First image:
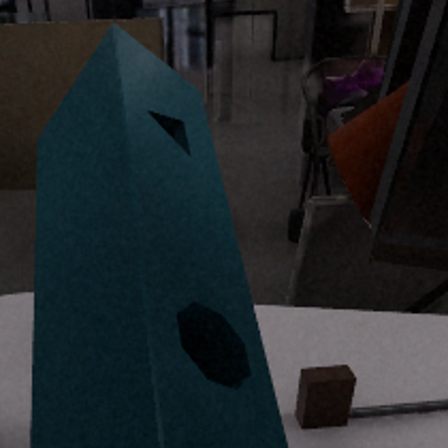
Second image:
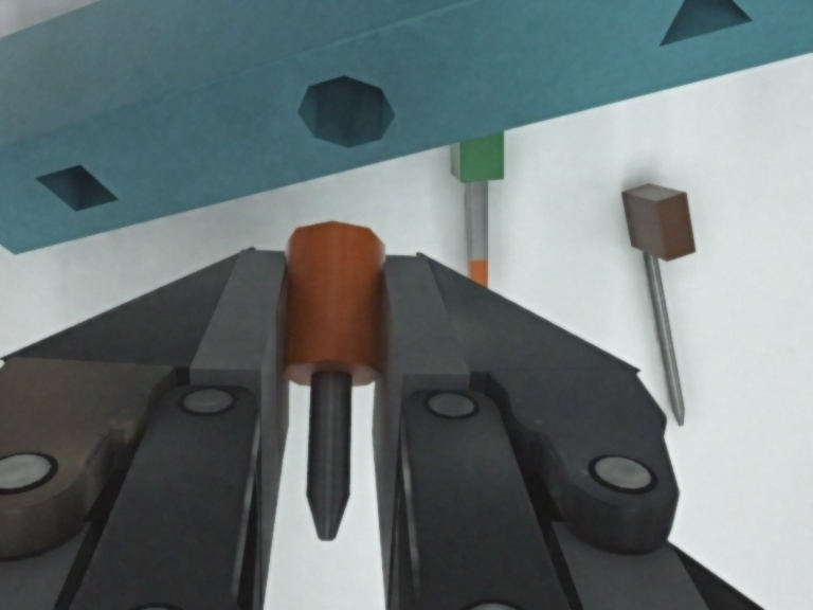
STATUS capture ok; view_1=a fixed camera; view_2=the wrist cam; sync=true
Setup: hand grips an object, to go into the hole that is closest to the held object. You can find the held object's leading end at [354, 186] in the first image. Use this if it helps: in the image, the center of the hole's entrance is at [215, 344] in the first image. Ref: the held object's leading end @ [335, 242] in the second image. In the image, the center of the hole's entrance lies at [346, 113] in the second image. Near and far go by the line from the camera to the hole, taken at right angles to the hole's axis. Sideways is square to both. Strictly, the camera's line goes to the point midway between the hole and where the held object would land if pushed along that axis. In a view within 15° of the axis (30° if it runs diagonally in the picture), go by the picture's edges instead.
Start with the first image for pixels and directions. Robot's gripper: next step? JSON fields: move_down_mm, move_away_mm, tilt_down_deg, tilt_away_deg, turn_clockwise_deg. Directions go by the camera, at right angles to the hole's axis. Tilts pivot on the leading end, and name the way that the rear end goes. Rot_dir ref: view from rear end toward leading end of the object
{"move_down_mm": 5.0, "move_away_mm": 1.7, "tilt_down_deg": -9, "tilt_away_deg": -5, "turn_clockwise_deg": 0}
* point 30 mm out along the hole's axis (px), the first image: [394, 211]
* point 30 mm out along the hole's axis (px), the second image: [334, 274]
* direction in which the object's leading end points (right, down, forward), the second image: [-0.01, -0.93, 0.36]
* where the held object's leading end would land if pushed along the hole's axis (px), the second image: [347, 87]
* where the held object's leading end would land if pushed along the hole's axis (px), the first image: [189, 321]
